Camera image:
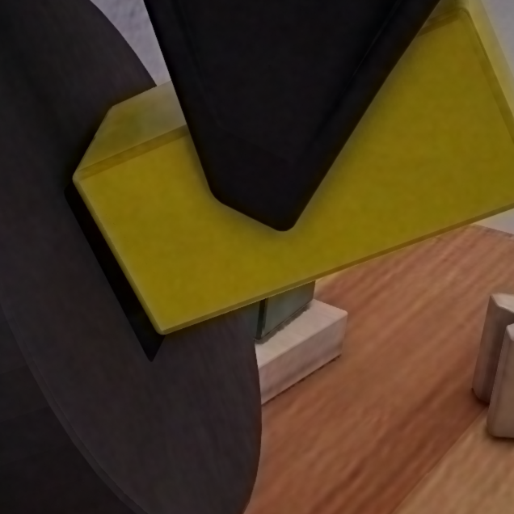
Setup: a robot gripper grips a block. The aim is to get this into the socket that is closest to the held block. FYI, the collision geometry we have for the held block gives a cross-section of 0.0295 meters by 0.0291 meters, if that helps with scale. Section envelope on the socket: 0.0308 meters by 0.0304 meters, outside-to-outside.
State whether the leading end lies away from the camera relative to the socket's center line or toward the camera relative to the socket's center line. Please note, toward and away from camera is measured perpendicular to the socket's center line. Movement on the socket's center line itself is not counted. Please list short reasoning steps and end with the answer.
Leading end at (131, 219), socket at (131, 242)
Gap along the axis ≈ 3.0 mm
Pushed straight in, it lands at (115, 225)
Its miss has a component of 8.9 px toward the camera
Scale that way ≈ 2.32 px/mm
Offset = 8.9 / 2.32 = 3.8 mm
Final answer: Toward

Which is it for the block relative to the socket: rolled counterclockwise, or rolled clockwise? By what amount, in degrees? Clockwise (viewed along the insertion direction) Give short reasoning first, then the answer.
Across its leading end, its midline runs from (88, 140) to (172, 295)
Matched to the socket, that would run from (89, 137) to (171, 298)
So it's rolled about 5° counterclockwise
Final answer: 5° counterclockwise

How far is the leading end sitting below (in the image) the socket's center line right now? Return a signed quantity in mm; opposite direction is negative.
-3.4

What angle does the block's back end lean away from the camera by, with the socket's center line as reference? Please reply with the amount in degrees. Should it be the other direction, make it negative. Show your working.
Leading end at (131, 219)
50 mm back along its center line: (435, 96)
If it were straight, that would be at (435, 100)
The difference has a component of 1.0 px away from the camera
At about 1.05 px/mm, that's 1.0 / 1.05 = 1.0 mm
Its back end leans asin(1.0 / 50) = 1° that way, so its leading end points toward the camera
Final answer: +1

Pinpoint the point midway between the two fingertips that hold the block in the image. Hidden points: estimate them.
(258, 172)

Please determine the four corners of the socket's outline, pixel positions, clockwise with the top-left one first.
(112, 129), (190, 285), (151, 364), (62, 192)

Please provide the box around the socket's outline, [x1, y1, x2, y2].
[62, 129, 190, 364]

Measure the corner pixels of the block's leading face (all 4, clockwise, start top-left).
(106, 106), (186, 255), (158, 340), (67, 177)

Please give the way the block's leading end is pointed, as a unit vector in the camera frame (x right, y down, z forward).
[-0.85, 0.32, 0.42]

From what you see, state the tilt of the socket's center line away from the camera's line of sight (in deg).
68

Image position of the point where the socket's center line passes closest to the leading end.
(147, 236)
